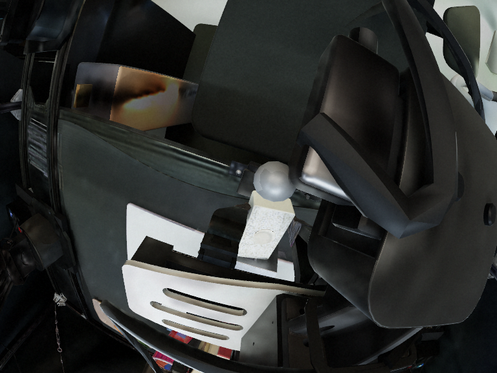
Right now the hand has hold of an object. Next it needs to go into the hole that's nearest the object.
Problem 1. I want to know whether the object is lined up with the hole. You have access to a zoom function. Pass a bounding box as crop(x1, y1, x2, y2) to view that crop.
crop(180, 150, 320, 290)
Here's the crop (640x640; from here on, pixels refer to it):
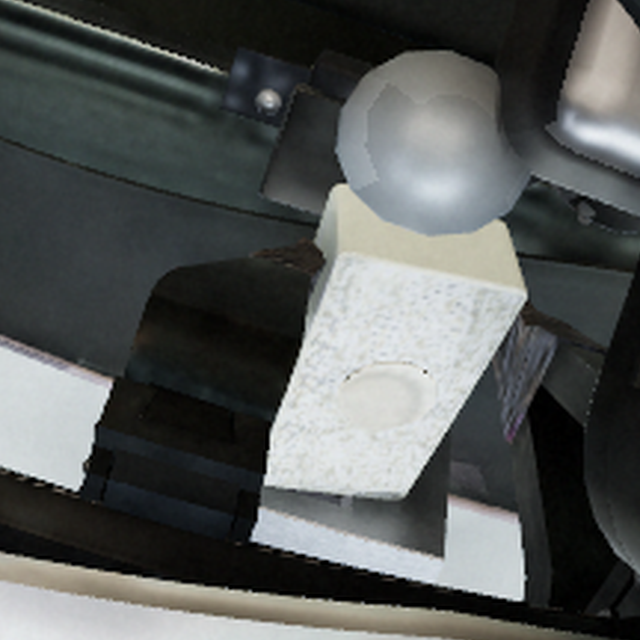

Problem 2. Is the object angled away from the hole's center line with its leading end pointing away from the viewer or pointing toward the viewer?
Away

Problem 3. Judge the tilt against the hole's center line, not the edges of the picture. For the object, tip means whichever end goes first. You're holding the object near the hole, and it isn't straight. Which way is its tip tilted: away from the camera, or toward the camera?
away

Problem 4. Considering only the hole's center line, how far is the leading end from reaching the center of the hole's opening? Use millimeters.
4 mm

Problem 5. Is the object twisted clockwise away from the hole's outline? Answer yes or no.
No

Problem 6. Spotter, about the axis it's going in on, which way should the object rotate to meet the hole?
Clockwise

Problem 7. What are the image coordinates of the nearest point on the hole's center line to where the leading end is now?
[280, 438]

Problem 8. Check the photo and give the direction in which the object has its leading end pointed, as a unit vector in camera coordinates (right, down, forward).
[-0.26, 0.80, 0.55]

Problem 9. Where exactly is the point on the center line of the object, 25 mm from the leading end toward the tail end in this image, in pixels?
[357, 388]

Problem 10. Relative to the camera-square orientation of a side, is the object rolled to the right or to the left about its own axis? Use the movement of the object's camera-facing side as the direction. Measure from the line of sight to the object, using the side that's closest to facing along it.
Right

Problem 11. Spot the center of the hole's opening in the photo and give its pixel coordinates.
[276, 451]

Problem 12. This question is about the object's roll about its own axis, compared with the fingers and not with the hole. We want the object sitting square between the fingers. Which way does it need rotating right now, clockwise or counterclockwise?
It needs rotating clockwise, by 9°.

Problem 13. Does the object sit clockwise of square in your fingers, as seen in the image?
No

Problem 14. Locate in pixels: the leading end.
[326, 457]

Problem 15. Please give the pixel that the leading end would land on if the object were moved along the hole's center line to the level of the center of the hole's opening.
[322, 470]

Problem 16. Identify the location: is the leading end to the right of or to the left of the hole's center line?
Right

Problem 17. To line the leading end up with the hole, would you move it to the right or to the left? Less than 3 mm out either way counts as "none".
Left
